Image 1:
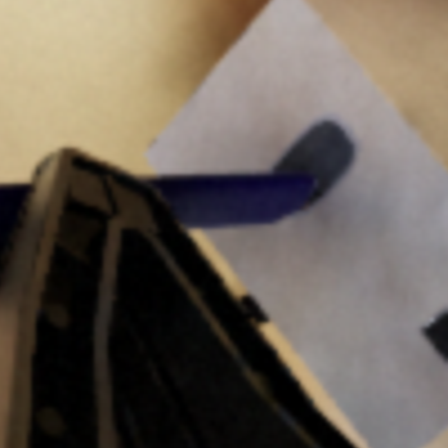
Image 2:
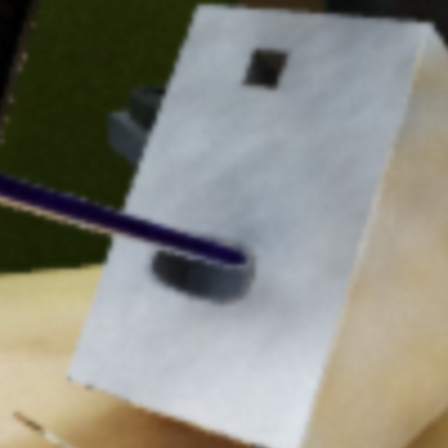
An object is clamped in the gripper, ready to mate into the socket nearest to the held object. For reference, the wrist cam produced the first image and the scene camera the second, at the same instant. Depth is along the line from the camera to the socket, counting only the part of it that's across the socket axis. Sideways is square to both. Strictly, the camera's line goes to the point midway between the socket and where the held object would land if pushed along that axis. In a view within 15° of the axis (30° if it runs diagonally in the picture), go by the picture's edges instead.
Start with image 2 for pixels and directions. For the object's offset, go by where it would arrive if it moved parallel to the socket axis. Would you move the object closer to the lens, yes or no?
No
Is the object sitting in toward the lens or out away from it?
in
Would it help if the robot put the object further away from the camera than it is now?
Yes
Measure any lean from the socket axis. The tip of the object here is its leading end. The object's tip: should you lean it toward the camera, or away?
away
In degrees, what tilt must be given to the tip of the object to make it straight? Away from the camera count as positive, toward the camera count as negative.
+7°
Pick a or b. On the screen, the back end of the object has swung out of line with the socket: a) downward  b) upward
a
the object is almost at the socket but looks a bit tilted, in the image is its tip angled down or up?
its tip is angled up.
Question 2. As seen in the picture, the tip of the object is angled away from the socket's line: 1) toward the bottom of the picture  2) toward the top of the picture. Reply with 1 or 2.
2
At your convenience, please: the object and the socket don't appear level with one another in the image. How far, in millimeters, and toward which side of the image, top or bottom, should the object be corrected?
Toward the bottom, 3.2 mm
